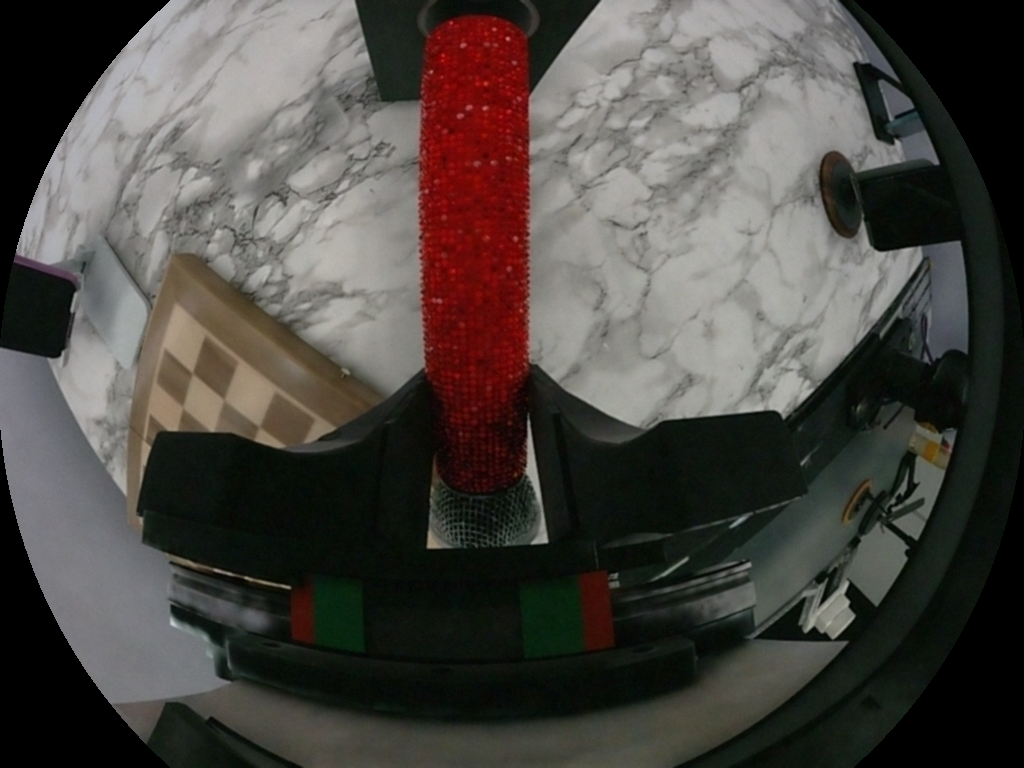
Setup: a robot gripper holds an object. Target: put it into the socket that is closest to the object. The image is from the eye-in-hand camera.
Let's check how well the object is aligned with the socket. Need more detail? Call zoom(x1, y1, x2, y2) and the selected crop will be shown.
zoom(220, 0, 720, 500)
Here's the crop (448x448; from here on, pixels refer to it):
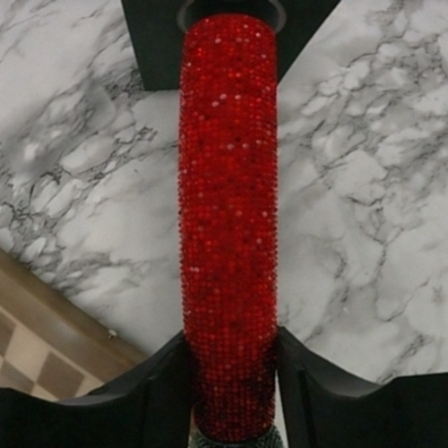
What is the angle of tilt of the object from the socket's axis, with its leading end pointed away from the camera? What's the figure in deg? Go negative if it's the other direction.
-0.9
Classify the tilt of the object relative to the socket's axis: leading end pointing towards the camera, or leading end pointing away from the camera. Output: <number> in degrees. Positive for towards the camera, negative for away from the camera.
0.9
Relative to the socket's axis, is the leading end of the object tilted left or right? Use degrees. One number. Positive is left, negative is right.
0.4
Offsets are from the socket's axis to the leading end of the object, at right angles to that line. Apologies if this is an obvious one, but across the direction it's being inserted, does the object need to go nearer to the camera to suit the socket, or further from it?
nearer
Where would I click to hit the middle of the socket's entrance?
[231, 19]
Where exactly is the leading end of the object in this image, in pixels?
[229, 35]
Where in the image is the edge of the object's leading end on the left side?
[186, 37]
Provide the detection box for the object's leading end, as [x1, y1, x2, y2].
[186, 12, 273, 55]
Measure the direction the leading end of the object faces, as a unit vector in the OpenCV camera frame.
[0.00, -0.94, -0.34]
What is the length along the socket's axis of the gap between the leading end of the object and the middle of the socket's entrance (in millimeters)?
9
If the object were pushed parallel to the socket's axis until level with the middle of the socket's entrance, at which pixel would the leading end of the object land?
[230, 22]
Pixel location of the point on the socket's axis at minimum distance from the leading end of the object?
[230, 33]
